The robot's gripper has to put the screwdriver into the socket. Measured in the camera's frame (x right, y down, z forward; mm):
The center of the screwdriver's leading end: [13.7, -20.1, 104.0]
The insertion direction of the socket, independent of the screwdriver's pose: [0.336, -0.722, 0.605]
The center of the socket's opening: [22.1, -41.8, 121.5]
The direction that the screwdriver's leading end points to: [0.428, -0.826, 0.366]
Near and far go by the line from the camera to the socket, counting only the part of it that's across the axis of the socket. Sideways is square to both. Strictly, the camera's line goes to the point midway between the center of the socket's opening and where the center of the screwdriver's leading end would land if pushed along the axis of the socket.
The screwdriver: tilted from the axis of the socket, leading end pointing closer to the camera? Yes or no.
yes
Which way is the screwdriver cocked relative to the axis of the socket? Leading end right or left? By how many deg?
right, 3°
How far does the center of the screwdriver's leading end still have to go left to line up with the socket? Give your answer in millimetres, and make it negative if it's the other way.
1.5
